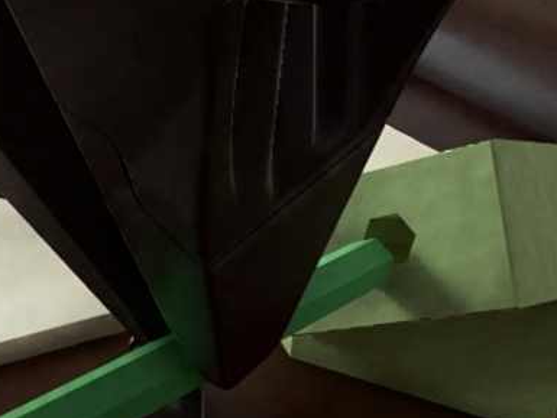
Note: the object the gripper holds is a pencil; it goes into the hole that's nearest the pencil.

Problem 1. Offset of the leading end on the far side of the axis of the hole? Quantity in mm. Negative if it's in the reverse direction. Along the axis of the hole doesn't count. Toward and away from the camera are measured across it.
1.6

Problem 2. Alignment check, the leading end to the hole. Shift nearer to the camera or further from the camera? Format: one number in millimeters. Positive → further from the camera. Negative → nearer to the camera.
-1.6

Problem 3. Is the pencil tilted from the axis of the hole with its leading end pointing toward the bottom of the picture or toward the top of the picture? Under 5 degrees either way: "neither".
Up

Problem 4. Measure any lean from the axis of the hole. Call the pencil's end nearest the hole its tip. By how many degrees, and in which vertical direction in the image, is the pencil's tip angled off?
13° up

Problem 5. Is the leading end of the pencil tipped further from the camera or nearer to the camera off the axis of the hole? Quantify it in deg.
6 degrees nearer

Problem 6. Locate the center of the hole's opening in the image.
(388, 240)

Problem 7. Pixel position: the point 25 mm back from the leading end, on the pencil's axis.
(272, 313)

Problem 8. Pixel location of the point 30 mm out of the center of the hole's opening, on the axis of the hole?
(281, 249)

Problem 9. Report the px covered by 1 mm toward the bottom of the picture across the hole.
6.6

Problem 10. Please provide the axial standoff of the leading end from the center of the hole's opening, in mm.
2.4

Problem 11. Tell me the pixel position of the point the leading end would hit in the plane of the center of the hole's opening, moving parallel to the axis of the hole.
(379, 260)

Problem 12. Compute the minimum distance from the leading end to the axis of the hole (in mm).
3.3

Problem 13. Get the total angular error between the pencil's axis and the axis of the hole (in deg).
14
